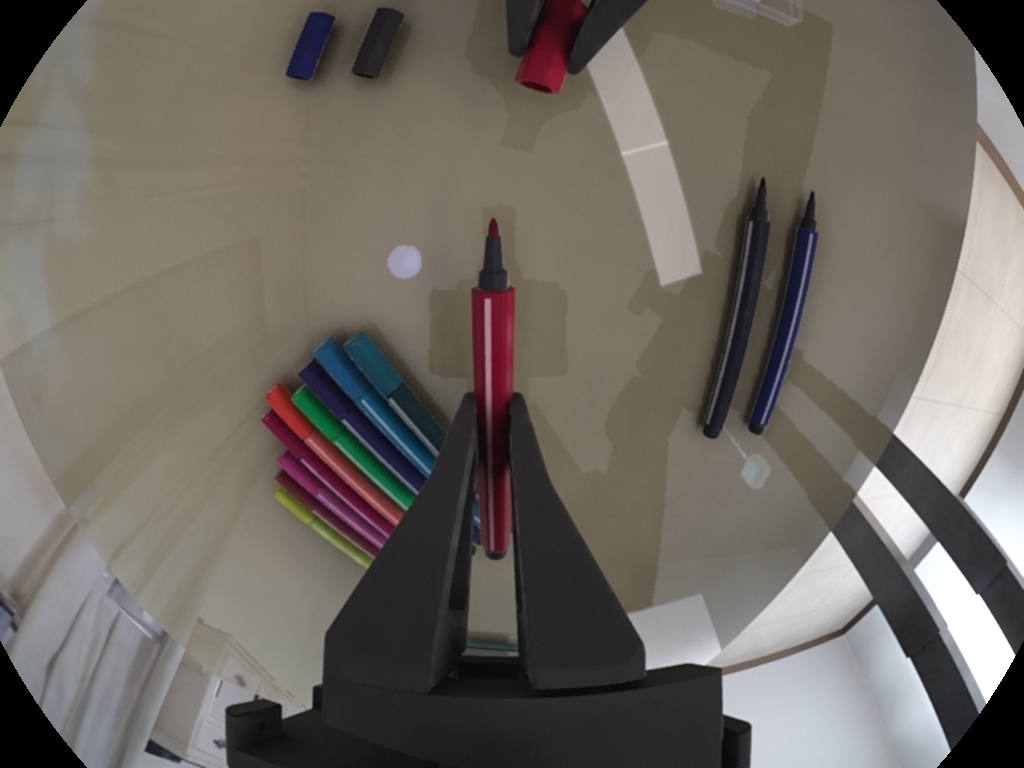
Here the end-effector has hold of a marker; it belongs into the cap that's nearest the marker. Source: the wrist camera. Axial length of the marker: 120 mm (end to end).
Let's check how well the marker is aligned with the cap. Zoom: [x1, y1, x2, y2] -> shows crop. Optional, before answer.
[360, 0, 690, 330]
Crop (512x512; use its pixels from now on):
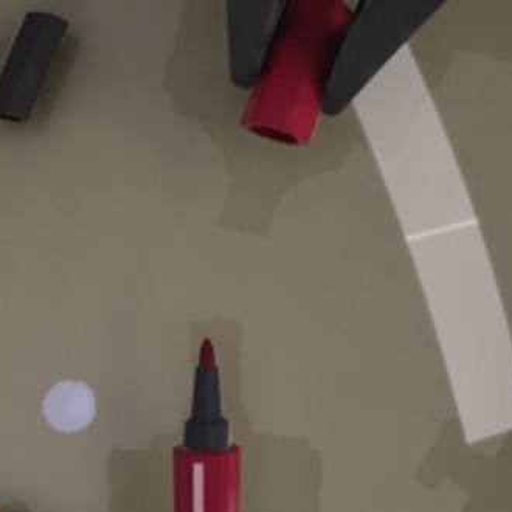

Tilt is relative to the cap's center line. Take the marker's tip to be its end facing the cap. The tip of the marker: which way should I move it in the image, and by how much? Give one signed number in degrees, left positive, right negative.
-16°

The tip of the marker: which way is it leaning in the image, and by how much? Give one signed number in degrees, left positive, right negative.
16°

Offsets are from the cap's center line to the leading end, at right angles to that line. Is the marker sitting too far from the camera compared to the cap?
No

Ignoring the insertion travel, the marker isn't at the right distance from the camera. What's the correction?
Move it farther from the camera.

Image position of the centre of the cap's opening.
(273, 134)

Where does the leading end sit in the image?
(207, 337)

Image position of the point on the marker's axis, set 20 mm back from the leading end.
(206, 461)

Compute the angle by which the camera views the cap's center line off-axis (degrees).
76°

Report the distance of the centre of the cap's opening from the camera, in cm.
10.5 cm

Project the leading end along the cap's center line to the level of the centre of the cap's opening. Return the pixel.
(278, 125)

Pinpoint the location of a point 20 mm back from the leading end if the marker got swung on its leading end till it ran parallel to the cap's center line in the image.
(171, 455)
